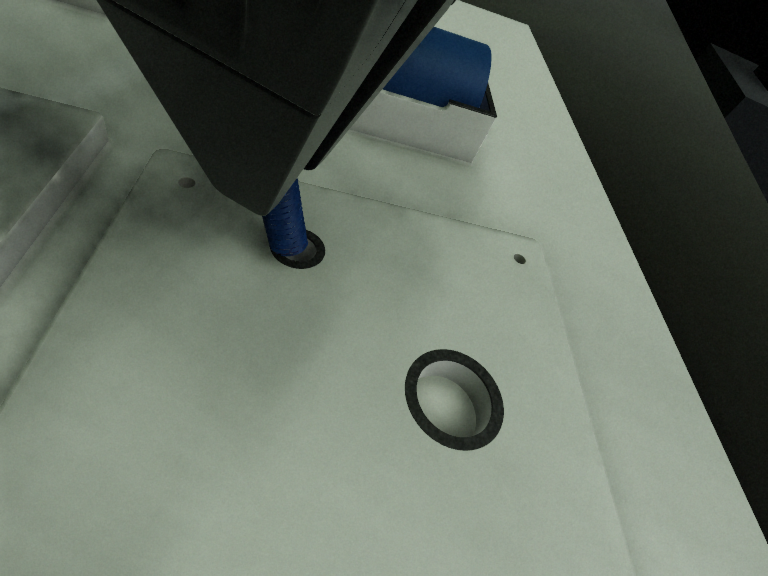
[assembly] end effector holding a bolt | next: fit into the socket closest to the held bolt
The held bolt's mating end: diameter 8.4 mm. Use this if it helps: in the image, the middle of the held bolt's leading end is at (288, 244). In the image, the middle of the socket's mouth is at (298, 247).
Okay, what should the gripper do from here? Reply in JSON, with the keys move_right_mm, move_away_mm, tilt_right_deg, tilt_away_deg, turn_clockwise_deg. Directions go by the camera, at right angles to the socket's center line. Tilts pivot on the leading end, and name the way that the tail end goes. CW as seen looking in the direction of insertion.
{"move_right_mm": 2.1, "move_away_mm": 5.2, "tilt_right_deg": 16, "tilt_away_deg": -3, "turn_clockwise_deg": 0}
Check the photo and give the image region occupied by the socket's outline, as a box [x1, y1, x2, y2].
[279, 233, 316, 261]
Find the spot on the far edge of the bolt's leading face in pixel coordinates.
(291, 231)
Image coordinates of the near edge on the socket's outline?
(295, 261)
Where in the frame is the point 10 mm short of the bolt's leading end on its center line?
(281, 207)
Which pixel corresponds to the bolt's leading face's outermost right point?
(308, 244)
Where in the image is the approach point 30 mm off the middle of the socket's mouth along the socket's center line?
(319, 139)
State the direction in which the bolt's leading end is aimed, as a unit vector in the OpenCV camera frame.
[-0.01, 0.65, 0.76]
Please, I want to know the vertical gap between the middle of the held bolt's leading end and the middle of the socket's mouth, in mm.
6 mm
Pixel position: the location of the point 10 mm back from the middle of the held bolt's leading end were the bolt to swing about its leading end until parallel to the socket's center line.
(294, 210)
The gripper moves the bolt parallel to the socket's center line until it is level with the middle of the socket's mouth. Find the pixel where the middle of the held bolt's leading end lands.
(285, 262)
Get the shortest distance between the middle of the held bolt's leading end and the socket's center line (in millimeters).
6 mm
